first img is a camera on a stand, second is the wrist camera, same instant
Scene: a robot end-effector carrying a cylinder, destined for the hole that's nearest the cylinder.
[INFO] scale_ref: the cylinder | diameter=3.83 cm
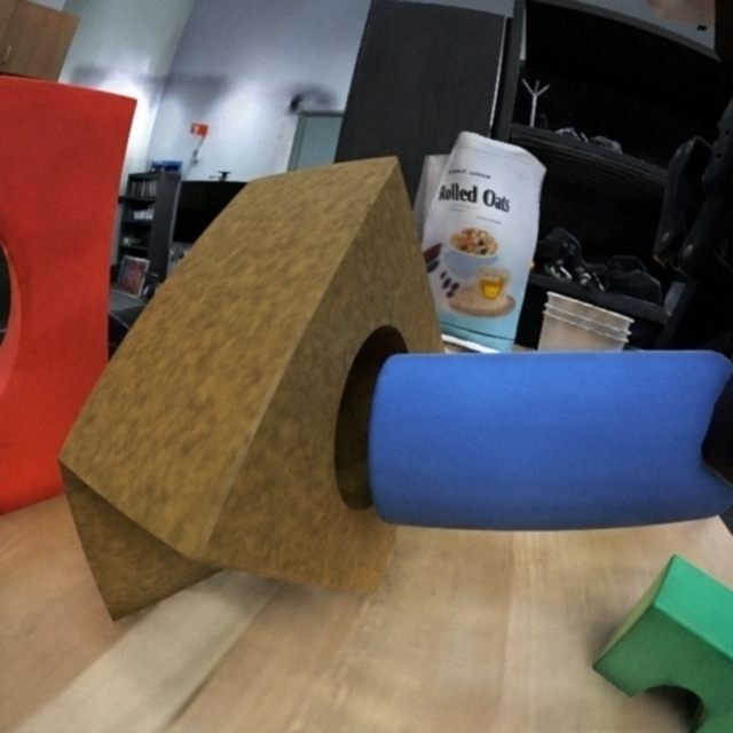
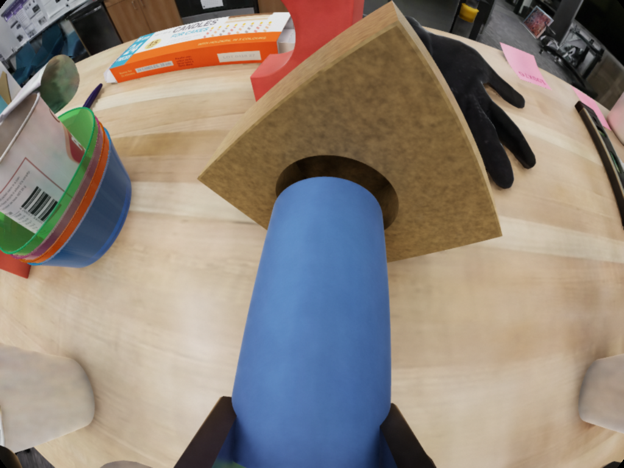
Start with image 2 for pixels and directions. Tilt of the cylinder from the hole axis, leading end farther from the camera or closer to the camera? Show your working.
If it were straight, the cylinder would be seen about 54° from end-on
It's seen about 48° from end-on
Its back end leans 54 - 48 = 6° closer to the camera, so its leading end points farther from the camera
=> farther
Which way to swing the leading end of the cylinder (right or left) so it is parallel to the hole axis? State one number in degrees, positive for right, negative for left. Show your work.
Leading end at (327, 217)
50 mm back along its center line: (315, 364)
If it were straight, that would be at (290, 362)
The difference has a component of 23.3 px right
At about 3.79 px/mm, that's 23.3 / 3.79 = 6.1 mm
Its back end leans asin(6.1 / 50) = 7° that way, so its leading end points left
=> 7
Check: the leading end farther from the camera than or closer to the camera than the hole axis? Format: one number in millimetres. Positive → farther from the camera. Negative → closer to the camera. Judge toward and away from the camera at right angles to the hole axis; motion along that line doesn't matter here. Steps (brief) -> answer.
Image 2: leading end at (327, 217), hole at (335, 204)
Image 1: leading end at (392, 439), hole at (380, 419)
Let g be the gap along the axis, d the offset away from image 2's camera, and s the offset to the right in image 2
s ≈ -1.8 mm
In image 2 it looks 5.2 mm out along the axis: 0.77 g + 0.63 d + 0.01 s = 5.2
In image 1 it looks 3.9 mm across the axis (down is positive): 0.94 d - 0.33 s = 3.9
Solving: g = 3.9 mm, d = 3.5 mm
=> 3.5
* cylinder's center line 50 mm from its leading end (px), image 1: (613, 439)
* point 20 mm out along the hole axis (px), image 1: (466, 433)
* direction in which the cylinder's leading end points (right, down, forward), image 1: [-0.95, 0.01, 0.31]
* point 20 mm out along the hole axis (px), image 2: (324, 253)
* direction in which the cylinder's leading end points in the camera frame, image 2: [0.09, -0.78, 0.62]
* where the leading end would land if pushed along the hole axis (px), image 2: (329, 209)
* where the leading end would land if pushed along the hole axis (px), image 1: (377, 436)
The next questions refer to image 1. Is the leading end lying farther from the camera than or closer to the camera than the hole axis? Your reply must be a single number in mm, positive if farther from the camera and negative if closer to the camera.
-0.4
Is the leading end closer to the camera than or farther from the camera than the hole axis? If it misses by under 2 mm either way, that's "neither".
neither
